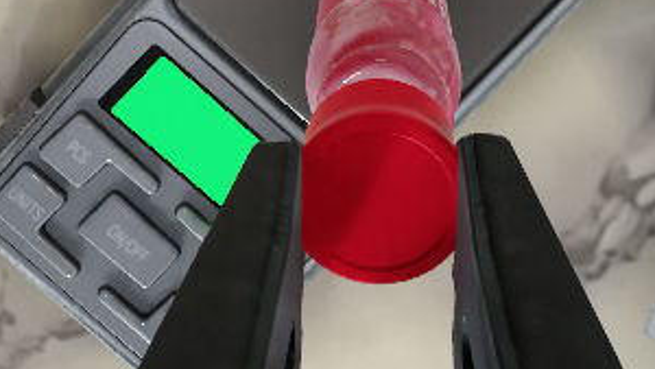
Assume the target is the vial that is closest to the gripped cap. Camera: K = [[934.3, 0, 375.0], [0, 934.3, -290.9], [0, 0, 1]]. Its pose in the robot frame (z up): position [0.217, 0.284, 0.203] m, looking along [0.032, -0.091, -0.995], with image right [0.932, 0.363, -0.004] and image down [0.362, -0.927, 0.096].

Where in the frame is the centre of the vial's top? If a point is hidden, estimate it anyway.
(384, 124)

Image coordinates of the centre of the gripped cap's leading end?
(379, 146)

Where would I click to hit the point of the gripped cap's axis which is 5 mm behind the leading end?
(379, 176)

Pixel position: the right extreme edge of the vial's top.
(455, 124)

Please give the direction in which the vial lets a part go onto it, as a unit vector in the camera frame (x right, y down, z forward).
[0.00, -0.10, 1.00]

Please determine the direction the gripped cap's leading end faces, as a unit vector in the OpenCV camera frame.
[0.00, -0.15, 0.99]

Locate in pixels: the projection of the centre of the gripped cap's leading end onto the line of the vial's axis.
(384, 144)

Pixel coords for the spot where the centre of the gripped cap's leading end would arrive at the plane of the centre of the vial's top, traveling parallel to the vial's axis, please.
(379, 127)

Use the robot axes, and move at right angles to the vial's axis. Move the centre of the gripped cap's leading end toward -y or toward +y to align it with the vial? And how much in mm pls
0.5 mm +y

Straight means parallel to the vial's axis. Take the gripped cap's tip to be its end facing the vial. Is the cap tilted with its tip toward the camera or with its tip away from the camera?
It's tilted 3° with its tip toward the camera.

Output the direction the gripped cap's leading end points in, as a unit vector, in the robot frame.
[-0.02, 0.05, -1.00]

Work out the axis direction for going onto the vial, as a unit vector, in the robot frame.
[0.00, 0.00, -1.00]

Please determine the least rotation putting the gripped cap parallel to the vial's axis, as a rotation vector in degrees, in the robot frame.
[-3, -1, 0]
